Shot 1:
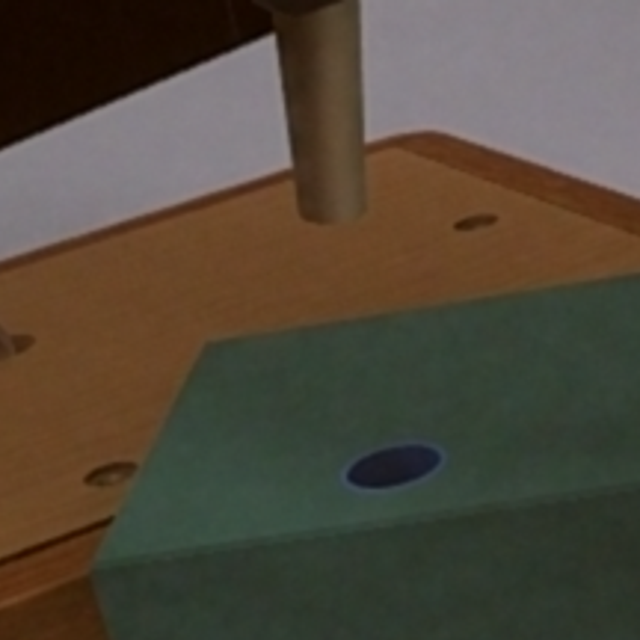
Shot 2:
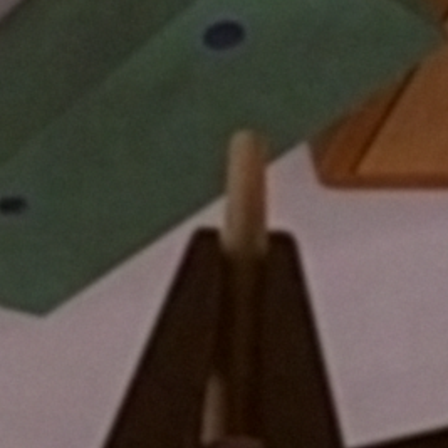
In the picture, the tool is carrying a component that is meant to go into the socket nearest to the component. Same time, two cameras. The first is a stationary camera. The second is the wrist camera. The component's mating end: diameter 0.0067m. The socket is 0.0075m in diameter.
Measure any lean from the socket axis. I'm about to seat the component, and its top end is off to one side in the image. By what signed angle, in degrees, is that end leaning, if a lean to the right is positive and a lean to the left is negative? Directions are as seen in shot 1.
8°
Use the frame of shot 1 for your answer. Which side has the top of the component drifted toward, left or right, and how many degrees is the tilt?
Right, 8°
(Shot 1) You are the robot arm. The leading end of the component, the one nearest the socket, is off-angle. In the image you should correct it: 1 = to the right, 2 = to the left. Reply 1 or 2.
1
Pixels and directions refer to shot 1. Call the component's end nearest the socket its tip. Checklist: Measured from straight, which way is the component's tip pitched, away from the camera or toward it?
The tip is pitched 10° away from the camera.
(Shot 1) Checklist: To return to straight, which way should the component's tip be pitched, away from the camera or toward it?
The tip should be pitched 10° toward the camera.
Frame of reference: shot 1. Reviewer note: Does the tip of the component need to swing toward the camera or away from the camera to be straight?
The tip needs to swing 10° toward the camera.
